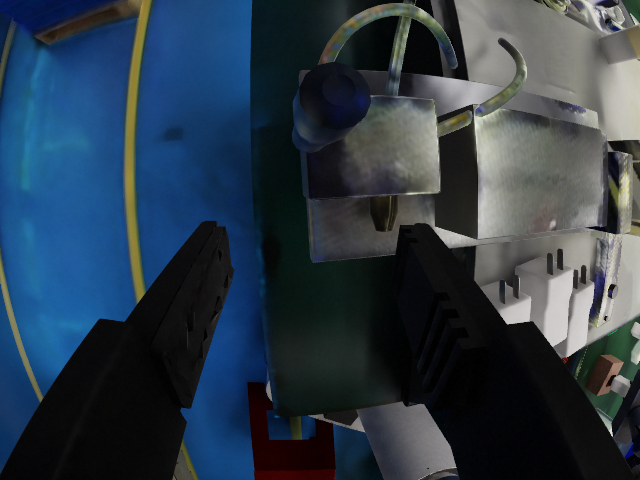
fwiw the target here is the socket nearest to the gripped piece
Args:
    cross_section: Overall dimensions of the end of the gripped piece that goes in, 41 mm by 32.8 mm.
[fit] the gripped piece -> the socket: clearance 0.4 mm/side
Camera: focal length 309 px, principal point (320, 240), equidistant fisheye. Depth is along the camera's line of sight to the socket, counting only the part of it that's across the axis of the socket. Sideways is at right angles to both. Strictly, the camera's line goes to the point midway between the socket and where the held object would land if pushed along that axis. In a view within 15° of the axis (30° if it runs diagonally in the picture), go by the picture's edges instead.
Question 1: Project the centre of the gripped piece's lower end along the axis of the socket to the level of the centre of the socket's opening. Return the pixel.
(611, 380)
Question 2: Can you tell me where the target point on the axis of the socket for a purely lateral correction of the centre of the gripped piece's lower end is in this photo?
(613, 382)
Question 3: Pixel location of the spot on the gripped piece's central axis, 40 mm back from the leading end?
(625, 387)
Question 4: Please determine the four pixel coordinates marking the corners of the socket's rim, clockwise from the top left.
(611, 375), (616, 374), (610, 385), (605, 387)
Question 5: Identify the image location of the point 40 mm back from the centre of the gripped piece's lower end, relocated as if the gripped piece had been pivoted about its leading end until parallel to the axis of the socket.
(624, 388)
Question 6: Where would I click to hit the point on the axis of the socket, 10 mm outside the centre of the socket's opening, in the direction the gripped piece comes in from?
(613, 382)
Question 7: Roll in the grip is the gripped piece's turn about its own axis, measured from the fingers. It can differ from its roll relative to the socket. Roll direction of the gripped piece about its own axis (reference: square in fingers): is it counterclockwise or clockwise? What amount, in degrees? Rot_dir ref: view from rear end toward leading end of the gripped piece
Can't tell exactly from this view: somewhere between 3° clockwise and 26° counterclockwise. I'd look again from closer, or from another side.
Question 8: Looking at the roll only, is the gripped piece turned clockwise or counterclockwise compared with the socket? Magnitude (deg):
Can't tell exactly from this view: probably between 0° and 29° counterclockwise. I'd look again from closer, or from another side.
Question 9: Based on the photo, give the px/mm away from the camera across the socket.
0.1
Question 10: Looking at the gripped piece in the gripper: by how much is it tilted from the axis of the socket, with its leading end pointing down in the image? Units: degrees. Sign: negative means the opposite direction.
+3
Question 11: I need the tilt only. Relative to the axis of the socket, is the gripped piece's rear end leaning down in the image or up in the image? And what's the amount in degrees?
up, 3°
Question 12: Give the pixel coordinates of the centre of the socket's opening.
(611, 380)
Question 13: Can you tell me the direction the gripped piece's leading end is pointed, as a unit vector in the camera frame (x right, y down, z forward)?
[-0.18, -0.15, 0.97]
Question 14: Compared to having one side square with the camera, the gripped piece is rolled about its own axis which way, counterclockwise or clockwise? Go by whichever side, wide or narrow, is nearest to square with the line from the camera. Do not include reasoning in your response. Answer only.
counterclockwise
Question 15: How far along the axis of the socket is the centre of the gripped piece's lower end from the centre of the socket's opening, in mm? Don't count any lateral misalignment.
Can't tell exactly from this far: probably 0 to 83 mm. A closer look would help.
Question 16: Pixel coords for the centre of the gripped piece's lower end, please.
(614, 381)
